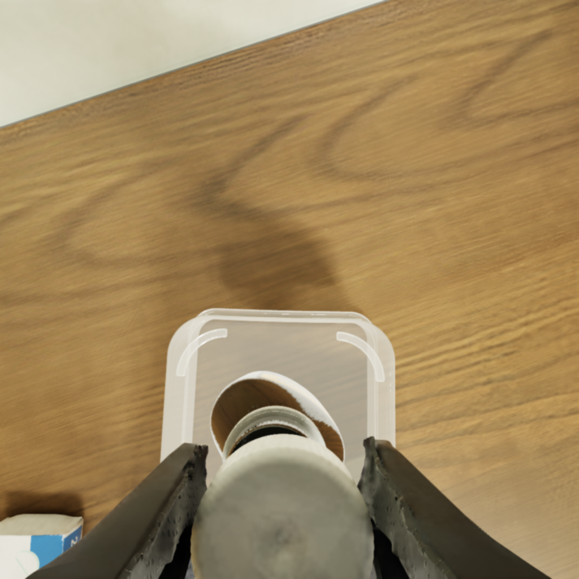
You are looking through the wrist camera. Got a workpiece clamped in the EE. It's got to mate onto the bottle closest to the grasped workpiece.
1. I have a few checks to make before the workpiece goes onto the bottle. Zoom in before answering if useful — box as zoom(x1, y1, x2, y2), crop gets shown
zoom(130, 299, 410, 579)
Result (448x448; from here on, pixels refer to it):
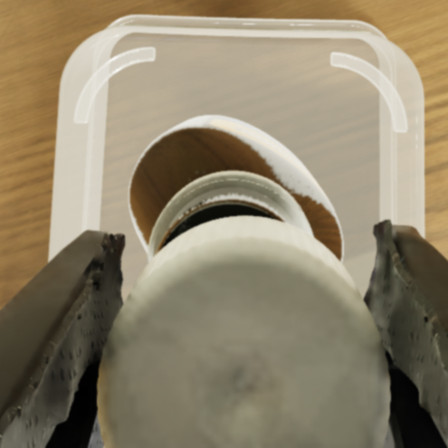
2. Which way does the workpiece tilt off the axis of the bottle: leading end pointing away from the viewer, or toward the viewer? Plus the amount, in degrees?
3° away
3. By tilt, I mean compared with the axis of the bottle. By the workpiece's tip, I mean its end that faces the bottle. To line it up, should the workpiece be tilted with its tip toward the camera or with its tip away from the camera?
Tilt it 3° with its tip toward the camera.
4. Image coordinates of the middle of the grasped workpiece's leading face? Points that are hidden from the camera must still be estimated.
[244, 346]
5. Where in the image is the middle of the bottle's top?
[229, 282]
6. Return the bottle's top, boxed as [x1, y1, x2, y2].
[150, 200, 309, 366]
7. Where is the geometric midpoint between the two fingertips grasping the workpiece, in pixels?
[243, 266]
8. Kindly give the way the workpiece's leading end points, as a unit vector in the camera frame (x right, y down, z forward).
[-0.01, 0.17, 0.99]
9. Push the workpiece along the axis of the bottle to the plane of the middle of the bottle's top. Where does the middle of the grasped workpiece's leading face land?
[246, 283]
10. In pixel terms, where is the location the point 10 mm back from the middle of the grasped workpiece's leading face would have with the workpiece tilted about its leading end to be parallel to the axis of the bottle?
[243, 381]
